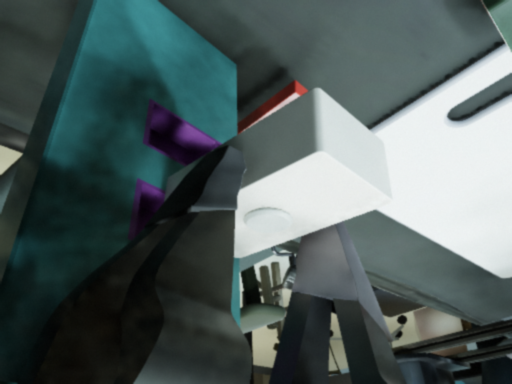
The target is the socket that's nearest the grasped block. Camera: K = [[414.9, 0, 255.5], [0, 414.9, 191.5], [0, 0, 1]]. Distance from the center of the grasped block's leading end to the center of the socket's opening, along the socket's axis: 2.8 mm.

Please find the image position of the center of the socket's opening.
(182, 228)
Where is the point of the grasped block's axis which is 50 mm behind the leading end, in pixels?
(301, 174)
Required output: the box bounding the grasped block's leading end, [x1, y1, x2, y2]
[157, 178, 237, 259]
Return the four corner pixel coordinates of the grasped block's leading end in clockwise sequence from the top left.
(165, 178), (237, 211), (235, 259), (157, 230)
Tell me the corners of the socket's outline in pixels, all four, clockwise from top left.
(142, 183), (220, 220), (220, 269), (134, 237)
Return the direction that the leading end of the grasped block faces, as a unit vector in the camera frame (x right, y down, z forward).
[-0.71, 0.33, 0.62]
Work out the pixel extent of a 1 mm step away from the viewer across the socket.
1.9
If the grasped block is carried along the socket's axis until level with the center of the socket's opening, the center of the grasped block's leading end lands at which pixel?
(197, 222)
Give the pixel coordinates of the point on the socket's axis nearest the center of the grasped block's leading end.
(187, 225)
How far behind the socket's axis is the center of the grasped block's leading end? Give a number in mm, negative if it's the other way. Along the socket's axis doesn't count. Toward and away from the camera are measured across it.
8
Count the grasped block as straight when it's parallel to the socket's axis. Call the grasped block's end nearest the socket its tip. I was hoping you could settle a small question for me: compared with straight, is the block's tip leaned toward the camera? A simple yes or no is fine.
No
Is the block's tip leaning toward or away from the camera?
It's leaning away from the camera.
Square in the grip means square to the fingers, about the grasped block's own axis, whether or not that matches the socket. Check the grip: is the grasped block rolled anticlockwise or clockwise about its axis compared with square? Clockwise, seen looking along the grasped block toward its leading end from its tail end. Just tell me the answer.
Anticlockwise
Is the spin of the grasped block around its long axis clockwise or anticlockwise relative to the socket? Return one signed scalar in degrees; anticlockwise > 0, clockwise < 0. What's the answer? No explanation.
1.0
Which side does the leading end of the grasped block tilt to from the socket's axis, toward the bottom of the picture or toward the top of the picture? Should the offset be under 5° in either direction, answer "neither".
neither
